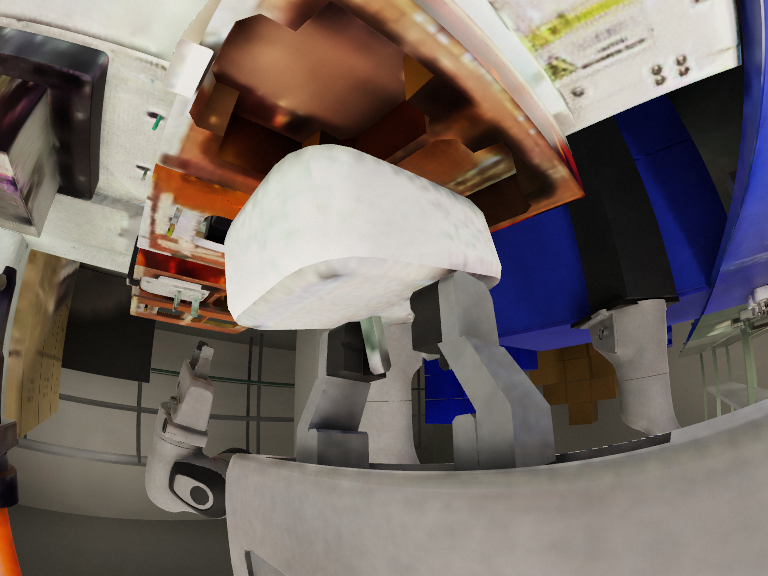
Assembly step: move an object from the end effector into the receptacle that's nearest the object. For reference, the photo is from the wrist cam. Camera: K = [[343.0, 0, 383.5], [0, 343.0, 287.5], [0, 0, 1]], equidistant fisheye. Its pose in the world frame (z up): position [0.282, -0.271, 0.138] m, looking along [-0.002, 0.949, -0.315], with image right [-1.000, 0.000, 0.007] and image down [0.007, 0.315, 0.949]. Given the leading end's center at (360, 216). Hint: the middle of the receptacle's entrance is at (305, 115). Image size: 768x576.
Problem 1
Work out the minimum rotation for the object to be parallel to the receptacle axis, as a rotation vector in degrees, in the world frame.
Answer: [2, 12, 0]

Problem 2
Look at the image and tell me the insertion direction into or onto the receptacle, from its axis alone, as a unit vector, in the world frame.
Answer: [0.00, 0.00, -1.00]

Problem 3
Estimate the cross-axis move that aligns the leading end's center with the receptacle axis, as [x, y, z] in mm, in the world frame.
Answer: [22.4, -3.9, 0.0]

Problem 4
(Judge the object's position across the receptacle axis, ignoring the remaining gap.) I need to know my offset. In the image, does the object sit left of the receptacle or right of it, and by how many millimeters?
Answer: Right of it, 22.7 mm

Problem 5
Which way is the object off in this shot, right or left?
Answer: It's off to the right.

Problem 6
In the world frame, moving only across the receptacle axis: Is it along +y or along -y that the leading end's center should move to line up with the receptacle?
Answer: -y

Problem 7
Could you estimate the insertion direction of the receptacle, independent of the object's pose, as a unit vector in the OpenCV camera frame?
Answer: [-0.01, -0.95, 0.31]

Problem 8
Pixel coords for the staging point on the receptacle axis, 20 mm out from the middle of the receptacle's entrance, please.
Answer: (299, 153)

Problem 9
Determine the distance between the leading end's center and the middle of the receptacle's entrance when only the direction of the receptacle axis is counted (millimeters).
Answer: 44.9

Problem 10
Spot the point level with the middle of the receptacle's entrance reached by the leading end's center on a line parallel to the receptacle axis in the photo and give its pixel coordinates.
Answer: (363, 119)

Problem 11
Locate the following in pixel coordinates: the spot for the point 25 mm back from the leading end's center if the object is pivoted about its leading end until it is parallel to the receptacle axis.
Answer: (358, 290)

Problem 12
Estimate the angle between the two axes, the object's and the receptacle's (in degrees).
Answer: 12
